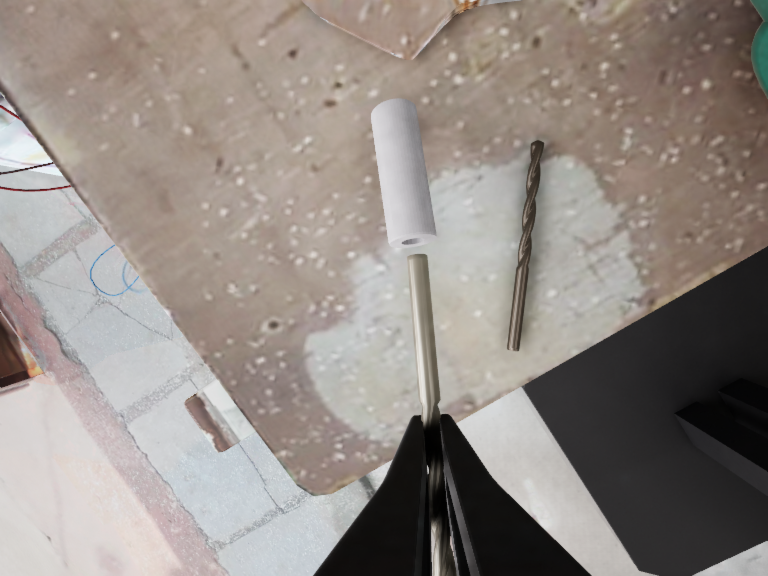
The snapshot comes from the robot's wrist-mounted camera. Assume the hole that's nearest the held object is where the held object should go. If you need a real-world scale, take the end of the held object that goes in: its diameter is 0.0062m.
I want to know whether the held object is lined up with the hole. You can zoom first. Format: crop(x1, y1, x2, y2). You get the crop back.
crop(350, 180, 500, 330)
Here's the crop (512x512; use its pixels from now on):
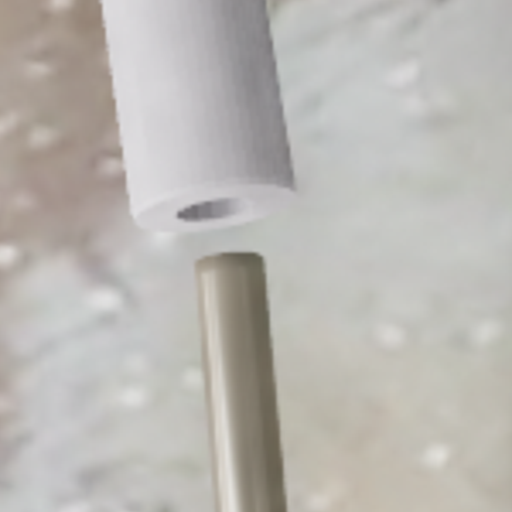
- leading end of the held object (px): x=229, y=260
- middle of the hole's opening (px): x=214, y=209
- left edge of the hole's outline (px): x=175, y=216
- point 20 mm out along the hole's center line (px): x=247, y=424
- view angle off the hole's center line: 76 deg
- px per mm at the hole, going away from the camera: 2.7
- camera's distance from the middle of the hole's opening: 11.2 cm
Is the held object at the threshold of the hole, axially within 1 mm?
no
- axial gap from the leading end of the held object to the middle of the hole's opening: 5.8 mm
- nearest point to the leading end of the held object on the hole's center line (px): x=224, y=271
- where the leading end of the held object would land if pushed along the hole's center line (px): x=219, y=197
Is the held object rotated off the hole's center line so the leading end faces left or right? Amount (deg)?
3 deg right
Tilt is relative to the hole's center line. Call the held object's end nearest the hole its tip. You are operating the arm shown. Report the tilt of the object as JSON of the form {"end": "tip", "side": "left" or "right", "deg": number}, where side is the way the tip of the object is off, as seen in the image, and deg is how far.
{"end": "tip", "side": "right", "deg": 3}
